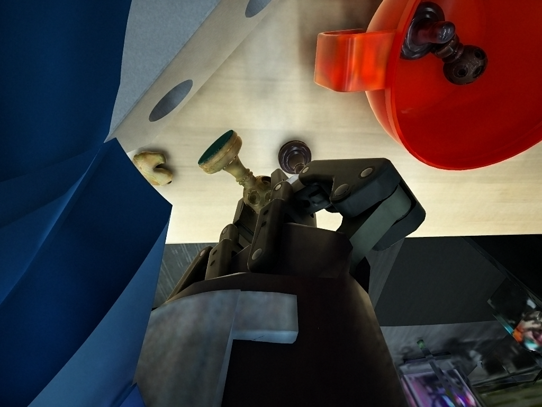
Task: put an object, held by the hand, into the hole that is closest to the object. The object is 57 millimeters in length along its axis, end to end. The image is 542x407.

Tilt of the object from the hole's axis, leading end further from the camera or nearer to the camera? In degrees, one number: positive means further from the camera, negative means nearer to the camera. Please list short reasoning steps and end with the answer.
If it were straight, the object would be seen about 88° from end-on
It's seen about 99° from end-on
Its back end leans 99 - 88 = 11° further from the camera, so its leading end points nearer to the camera
So: -11
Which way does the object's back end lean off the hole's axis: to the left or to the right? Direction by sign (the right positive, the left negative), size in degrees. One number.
0
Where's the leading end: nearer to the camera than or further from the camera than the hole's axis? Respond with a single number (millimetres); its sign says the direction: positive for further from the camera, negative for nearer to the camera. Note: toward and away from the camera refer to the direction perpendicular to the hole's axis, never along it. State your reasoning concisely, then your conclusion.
Leading end at (214, 146), hole at (171, 101)
Gap along the axis ≈ 34.0 mm
Pushed straight in, it lands at (172, 102)
Its miss has a component of 1.3 px further from the camera
Scale that way ≈ 0.45 px/mm
Offset = 1.3 / 0.45 = 2.9 mm
So: 2.9
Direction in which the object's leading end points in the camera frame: [-0.63, -0.65, -0.43]
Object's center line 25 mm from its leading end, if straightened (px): (242, 175)
